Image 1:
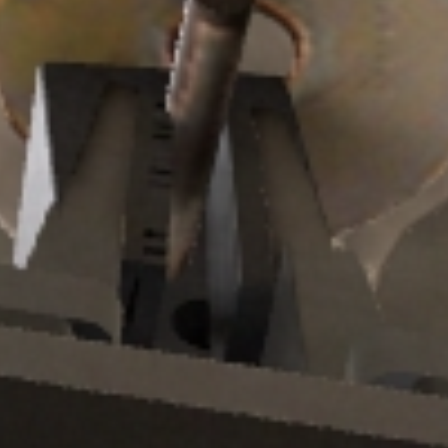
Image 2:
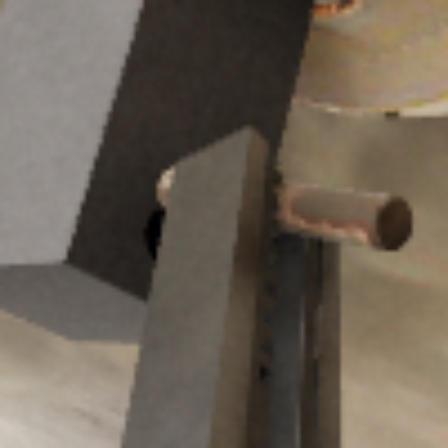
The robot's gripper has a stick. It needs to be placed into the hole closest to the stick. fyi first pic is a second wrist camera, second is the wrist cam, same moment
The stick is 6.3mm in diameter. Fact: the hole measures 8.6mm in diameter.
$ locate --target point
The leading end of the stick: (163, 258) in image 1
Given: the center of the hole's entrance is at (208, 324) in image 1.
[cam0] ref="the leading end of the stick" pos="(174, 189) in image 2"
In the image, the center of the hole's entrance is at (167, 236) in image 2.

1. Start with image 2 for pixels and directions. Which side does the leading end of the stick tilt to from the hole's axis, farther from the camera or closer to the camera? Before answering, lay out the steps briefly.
Leading end at (174, 189)
30 mm back along its center line: (316, 211)
If it were straight, that would be at (336, 170)
The difference has a component of 20.1 px closer to the camera
At about 5.29 px/mm, that's 20.1 / 5.29 = 3.8 mm
Its back end leans asin(3.8 / 30) = 7° that way, so its leading end points farther from the camera
Answer: Farther
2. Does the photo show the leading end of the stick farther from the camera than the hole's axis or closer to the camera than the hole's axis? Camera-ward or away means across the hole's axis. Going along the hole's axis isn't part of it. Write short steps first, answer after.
Image 2: leading end at (174, 189), hole at (167, 236)
Image 1: leading end at (163, 258), hole at (208, 324)
Let g be the gap along the axis, d the offset away from image 2's camera, and s the offset downward in image 2
s ≈ -6.7 mm
In image 2 it looks 1.6 mm out along the axis: 0.67 g + 0.74 d + 0.02 s = 1.6
In image 1 it looks -6.8 mm across the axis (right is positive): 0.72 d + 0.7 s = -6.8
Solving: g = 5.8 mm, d = -2.9 mm
Answer: Closer
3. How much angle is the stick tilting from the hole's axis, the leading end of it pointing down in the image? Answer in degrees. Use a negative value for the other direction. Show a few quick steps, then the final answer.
Leading end at (174, 189)
30 mm back along its center line: (316, 211)
If it were straight, that would be at (336, 170)
The difference has a component of 39.2 px down in the image
At about 8.1 px/mm, that's 39.2 / 8.1 = 4.8 mm
Its back end leans asin(4.8 / 30) = 9° that way, so its leading end points up in the image
Answer: -9
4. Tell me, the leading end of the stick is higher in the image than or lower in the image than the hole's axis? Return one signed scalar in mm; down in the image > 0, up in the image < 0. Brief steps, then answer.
Leading end at (174, 189), hole at (167, 236)
Gap along the axis ≈ 5.8 mm
Pushed straight in, it lands at (147, 192)
Its miss has a component of 45.8 px up in the image
Scale that way ≈ 6.83 px/mm
Offset = 45.8 / 6.83 = 6.7 mm
Answer: -6.7
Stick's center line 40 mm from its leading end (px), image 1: (217, 16)
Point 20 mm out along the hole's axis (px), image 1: (239, 192)
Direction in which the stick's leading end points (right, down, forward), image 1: [-0.17, 0.61, 0.78]
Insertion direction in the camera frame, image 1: [-0.18, 0.75, 0.63]
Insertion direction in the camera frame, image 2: [-0.68, 0.08, 0.73]
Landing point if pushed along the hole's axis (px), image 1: (155, 295)
